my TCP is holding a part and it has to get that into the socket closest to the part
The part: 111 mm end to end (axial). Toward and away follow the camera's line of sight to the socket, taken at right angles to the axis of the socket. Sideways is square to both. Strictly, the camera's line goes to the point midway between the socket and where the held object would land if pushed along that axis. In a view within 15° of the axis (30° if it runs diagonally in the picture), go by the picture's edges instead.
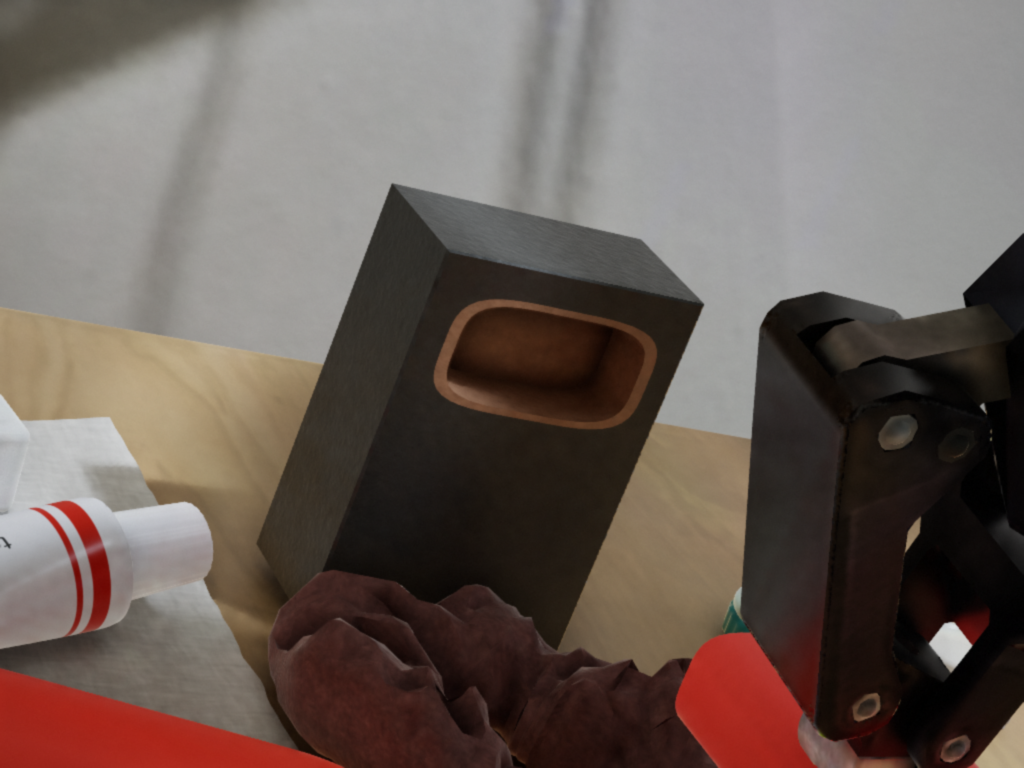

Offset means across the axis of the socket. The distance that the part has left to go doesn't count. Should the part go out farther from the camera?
No
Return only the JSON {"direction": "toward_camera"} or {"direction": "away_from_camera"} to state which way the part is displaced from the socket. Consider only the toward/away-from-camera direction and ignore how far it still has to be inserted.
{"direction": "away_from_camera"}
